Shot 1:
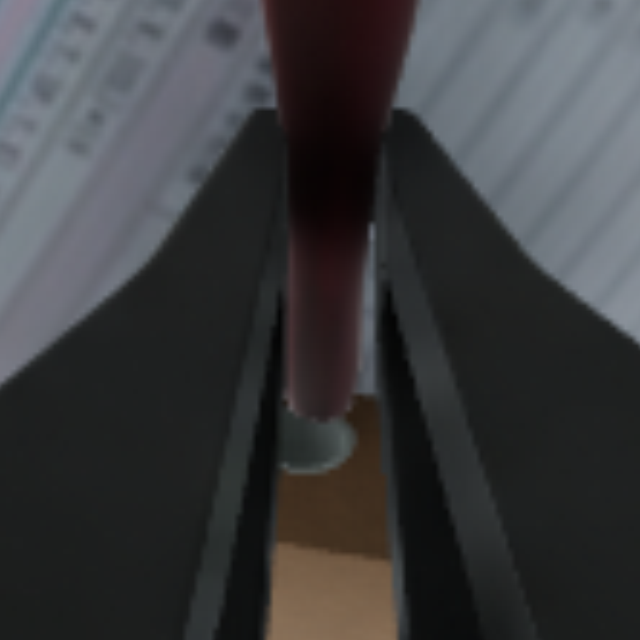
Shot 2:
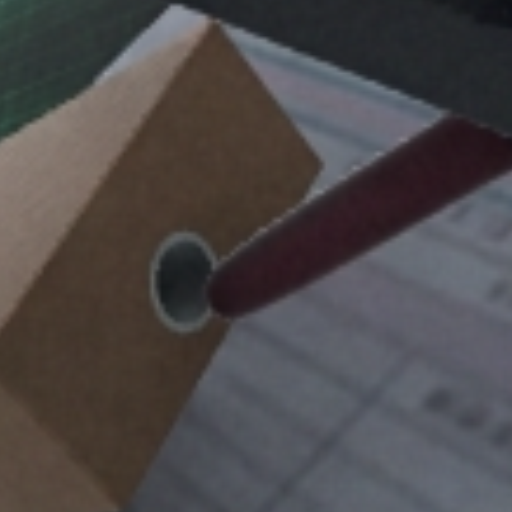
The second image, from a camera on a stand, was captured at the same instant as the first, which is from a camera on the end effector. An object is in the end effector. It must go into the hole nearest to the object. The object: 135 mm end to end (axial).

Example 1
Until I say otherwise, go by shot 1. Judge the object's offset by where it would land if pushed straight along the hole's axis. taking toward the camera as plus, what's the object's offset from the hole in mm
-2.2 mm
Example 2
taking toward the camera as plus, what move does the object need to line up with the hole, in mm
+2.2 mm
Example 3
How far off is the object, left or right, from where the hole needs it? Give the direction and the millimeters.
1.9 mm right
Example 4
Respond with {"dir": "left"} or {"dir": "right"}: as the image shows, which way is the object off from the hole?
{"dir": "right"}
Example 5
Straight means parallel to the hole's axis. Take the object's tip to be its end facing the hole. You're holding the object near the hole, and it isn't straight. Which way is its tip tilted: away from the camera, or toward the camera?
away
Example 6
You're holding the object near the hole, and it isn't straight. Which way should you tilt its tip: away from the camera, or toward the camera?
toward
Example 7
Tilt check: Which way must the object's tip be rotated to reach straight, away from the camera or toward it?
The tip must be rotated 12° toward the camera.
